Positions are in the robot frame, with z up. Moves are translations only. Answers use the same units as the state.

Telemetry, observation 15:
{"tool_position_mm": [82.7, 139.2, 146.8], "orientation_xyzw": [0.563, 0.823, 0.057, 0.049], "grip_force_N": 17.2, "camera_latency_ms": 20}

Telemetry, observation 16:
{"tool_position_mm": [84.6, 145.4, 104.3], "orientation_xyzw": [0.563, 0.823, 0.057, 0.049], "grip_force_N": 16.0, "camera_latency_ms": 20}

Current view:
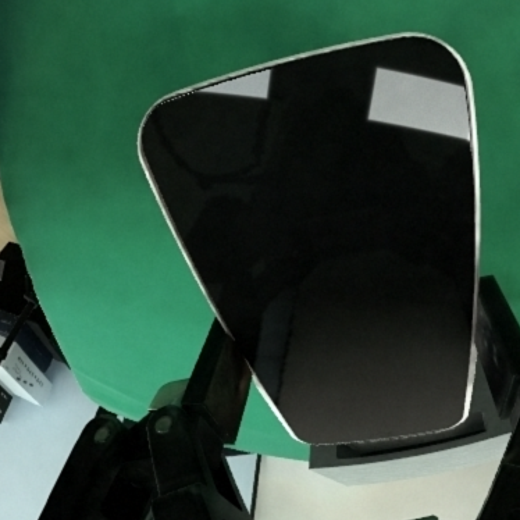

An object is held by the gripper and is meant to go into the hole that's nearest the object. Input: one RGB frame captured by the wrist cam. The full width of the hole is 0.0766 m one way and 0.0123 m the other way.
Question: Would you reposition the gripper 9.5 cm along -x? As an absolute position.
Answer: [-10.4, 145.4, 104.3]
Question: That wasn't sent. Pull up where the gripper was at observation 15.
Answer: [82.7, 139.2, 146.8]
